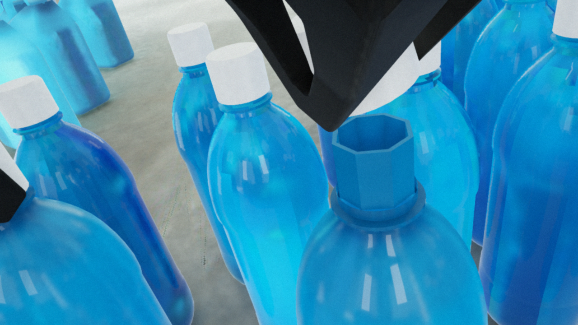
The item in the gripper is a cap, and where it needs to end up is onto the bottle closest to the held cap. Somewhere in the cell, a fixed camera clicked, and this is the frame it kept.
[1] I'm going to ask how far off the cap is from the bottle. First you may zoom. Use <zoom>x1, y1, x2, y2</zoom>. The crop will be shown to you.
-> <zoom>280, 30, 480, 230</zoom>
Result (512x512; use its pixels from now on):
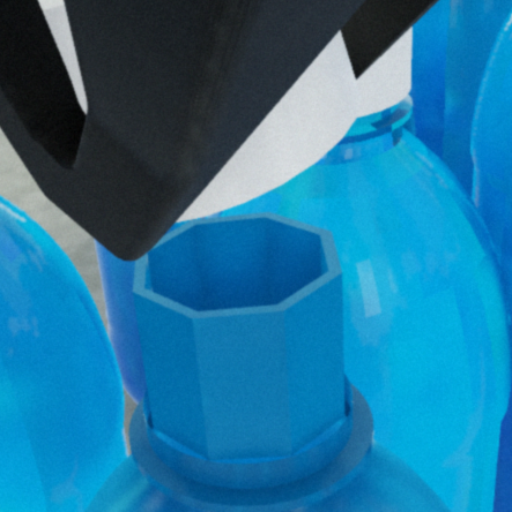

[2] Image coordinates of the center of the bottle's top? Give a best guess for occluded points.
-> x=233, y=261

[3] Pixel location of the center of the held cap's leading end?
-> x=219, y=143

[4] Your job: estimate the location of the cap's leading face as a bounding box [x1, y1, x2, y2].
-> [92, 69, 361, 225]

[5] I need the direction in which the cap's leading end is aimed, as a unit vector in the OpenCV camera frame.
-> [0.44, 0.75, 0.49]

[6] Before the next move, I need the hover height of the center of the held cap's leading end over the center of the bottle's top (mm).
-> 15.3 mm

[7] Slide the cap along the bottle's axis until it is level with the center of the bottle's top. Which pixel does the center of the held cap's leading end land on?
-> x=230, y=262

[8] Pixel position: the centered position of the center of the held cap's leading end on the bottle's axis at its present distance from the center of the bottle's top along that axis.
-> x=223, y=142

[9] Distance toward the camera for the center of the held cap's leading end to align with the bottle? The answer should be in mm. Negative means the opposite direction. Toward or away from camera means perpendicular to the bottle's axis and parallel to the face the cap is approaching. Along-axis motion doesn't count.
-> -0.1

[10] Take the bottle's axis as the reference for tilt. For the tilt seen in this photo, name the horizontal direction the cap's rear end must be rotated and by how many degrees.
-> Right, 15°

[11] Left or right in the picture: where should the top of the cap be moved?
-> Right
